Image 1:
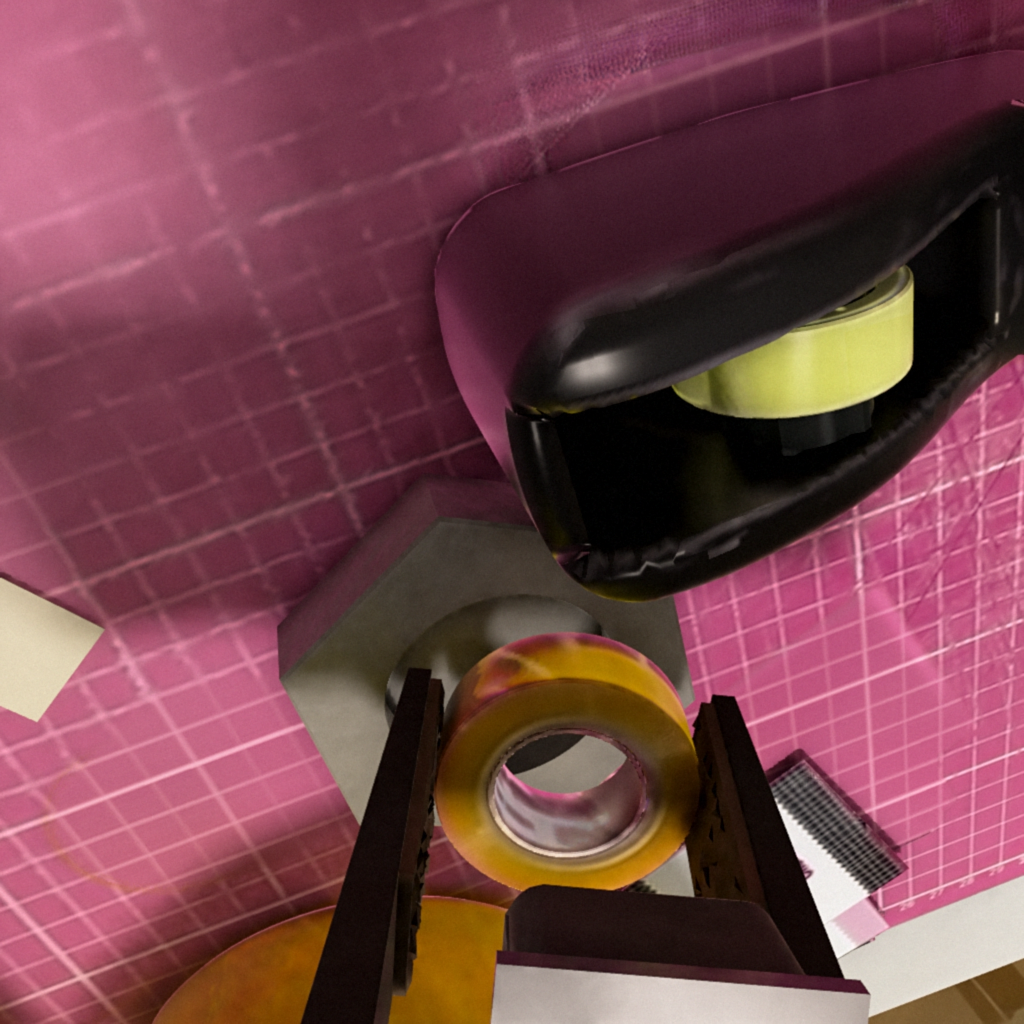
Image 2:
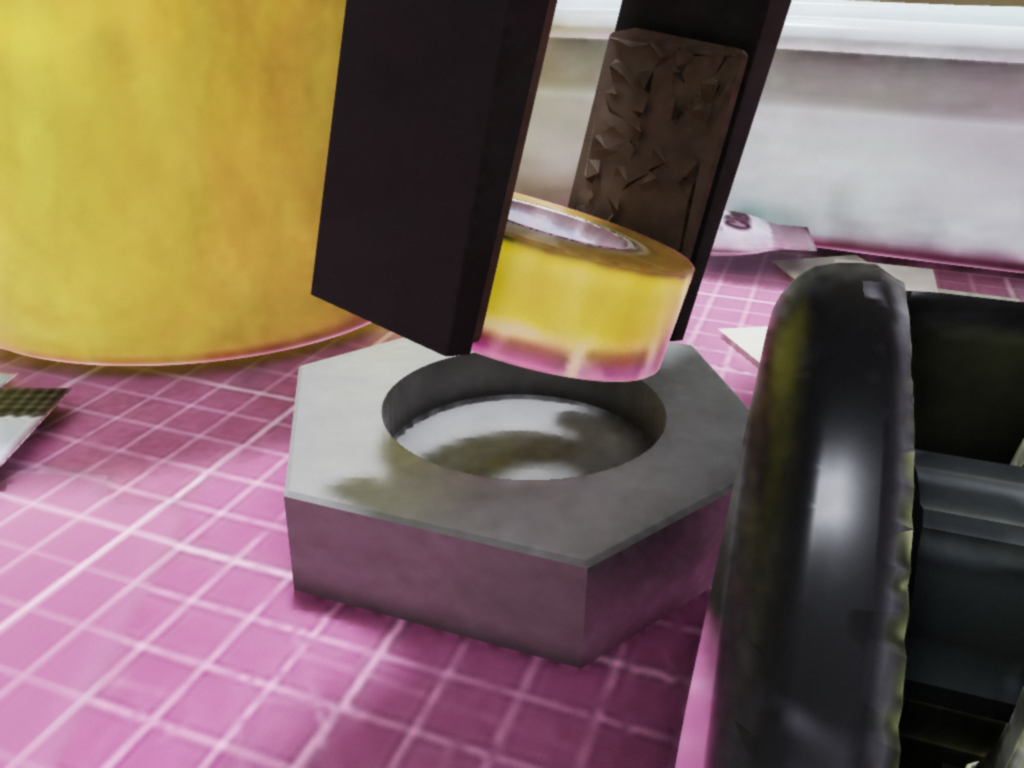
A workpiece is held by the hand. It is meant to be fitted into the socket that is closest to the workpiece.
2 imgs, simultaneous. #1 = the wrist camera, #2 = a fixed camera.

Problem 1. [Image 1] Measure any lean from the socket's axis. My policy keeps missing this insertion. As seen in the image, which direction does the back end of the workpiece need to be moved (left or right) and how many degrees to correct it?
Right, 11 degrees
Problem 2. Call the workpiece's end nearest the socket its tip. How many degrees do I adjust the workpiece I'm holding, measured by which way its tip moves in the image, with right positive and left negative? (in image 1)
-11°
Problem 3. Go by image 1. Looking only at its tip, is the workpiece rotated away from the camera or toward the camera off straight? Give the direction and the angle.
Away from the camera, 12°
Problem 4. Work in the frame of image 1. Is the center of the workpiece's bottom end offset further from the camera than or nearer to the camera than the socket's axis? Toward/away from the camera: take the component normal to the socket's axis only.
Nearer
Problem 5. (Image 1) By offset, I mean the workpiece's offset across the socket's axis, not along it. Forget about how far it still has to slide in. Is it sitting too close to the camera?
Yes
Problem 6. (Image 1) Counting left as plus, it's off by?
-8 mm
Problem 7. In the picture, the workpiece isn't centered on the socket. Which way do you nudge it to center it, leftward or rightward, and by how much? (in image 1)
Leftward, 8 mm
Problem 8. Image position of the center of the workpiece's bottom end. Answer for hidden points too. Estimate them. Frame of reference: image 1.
[563, 738]
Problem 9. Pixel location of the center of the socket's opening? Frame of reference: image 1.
[503, 692]
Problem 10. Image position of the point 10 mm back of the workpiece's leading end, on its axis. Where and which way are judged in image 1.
[566, 773]
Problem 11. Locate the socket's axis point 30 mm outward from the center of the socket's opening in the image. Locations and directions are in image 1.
[542, 806]
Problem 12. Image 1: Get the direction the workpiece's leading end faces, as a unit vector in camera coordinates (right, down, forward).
[0.01, -0.38, 0.92]
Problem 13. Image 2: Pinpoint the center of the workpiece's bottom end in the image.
[516, 321]
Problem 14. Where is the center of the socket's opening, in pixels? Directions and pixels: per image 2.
[523, 405]
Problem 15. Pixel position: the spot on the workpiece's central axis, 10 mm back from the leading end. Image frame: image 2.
[535, 258]
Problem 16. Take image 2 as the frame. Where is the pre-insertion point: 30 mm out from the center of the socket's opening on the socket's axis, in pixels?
[528, 230]
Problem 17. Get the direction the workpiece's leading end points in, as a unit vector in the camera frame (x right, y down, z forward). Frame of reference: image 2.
[-0.28, 0.91, 0.31]
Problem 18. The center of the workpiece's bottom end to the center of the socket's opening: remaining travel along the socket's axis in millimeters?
18 mm
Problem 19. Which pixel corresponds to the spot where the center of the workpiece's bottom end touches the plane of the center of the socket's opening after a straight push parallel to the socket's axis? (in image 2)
[514, 426]
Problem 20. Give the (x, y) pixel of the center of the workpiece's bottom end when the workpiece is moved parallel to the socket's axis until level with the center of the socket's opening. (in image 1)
[538, 674]
